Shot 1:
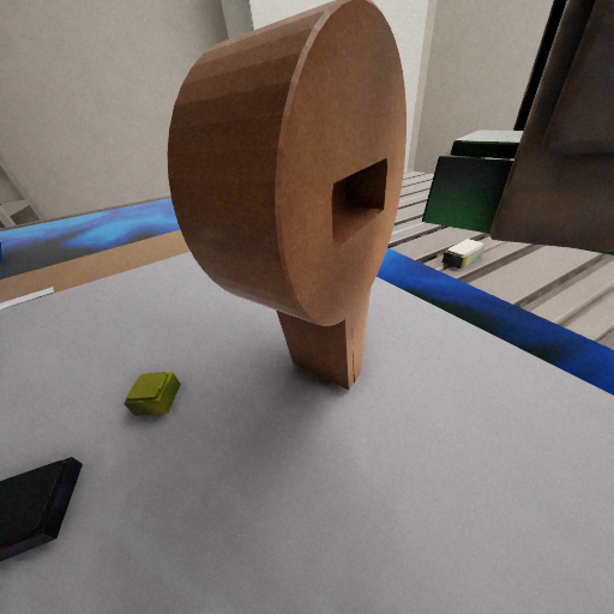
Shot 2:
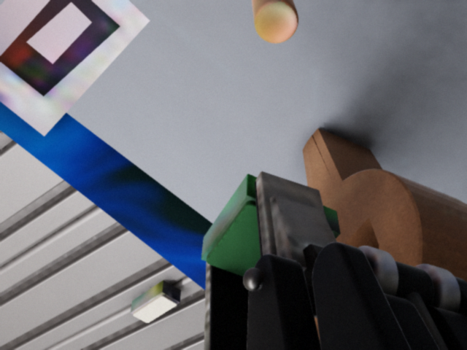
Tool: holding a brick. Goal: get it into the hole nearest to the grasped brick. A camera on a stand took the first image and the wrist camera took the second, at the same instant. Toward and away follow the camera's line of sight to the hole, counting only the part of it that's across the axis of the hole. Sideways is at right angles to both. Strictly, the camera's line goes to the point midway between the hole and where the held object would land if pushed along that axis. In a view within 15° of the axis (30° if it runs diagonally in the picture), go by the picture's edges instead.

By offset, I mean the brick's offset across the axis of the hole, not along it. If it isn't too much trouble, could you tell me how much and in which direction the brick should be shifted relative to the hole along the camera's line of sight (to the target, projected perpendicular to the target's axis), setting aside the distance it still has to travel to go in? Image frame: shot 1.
10 mm away from the camera
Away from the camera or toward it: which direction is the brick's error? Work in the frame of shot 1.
Toward the camera.
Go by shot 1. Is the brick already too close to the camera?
Yes
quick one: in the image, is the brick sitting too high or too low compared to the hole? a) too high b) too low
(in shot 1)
a
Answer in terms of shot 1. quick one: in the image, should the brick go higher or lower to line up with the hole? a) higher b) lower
b
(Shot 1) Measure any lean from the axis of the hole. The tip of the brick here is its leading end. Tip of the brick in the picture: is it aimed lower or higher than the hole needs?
higher
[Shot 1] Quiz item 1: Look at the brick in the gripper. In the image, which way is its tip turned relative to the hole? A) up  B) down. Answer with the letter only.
A
